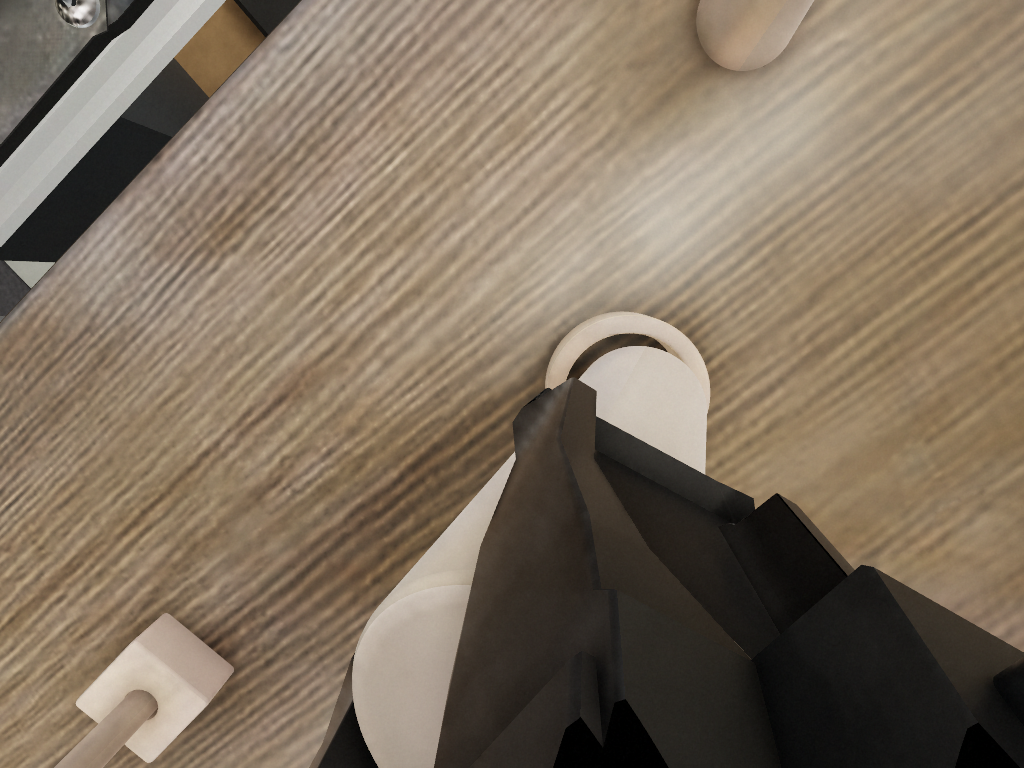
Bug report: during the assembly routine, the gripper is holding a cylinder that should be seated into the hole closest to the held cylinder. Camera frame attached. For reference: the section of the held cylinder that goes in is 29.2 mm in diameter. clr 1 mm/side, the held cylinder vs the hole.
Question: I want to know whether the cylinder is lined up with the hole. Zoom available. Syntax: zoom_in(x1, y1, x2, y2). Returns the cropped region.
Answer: zoom_in(550, 290, 770, 510)
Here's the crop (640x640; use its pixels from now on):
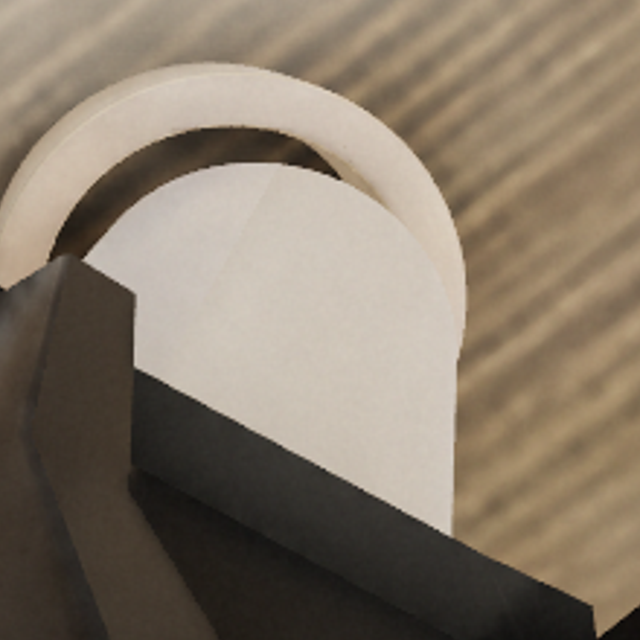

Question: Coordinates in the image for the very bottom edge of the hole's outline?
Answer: (219, 490)

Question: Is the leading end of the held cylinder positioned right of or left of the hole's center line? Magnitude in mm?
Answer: 0.5 mm right

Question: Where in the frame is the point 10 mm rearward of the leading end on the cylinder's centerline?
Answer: (240, 387)

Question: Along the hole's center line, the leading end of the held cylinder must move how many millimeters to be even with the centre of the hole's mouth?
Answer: Hard to tell when looking along the axis: about 2 to 17 mm. A side view would help.

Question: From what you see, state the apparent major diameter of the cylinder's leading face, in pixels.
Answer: 386

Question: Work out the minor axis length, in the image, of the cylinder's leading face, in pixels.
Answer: 355

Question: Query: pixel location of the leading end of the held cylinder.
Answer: (257, 346)

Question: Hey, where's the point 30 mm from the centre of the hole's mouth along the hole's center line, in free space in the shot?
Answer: (295, 403)

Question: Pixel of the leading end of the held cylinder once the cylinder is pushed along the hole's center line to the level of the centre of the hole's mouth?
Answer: (232, 312)

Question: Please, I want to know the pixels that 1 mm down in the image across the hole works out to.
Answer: 11.5

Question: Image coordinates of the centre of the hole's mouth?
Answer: (226, 311)

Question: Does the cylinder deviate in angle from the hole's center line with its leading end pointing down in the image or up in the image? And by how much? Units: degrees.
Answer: 4.8° up

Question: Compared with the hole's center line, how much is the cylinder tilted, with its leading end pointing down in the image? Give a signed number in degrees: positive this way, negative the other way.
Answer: -4.8

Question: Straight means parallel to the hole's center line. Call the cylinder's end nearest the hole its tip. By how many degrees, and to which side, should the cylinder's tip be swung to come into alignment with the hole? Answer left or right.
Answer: 16.4 degrees, left

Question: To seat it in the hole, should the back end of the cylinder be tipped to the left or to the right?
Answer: right
